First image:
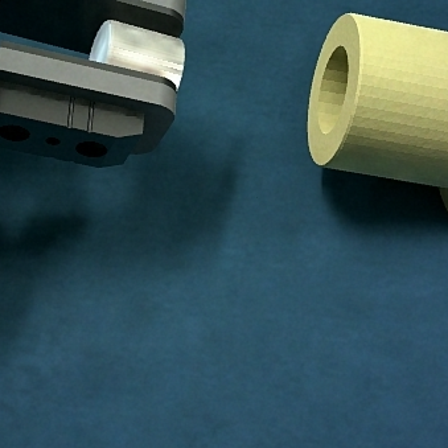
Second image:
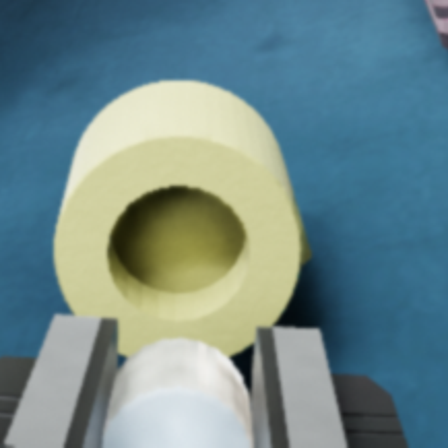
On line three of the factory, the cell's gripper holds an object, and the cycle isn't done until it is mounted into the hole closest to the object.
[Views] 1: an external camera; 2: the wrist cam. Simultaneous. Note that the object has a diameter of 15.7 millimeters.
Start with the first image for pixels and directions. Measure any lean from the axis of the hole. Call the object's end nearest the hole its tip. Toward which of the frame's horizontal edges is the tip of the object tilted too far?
Toward the bottom edge
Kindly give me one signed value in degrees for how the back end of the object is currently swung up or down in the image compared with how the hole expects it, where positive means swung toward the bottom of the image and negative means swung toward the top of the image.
-5°
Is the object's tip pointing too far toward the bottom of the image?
Yes
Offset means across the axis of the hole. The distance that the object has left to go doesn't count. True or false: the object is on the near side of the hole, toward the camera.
False
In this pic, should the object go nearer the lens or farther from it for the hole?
Nearer
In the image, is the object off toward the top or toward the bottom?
Bottom
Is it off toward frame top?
No
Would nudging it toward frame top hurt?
No
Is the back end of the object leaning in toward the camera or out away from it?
toward
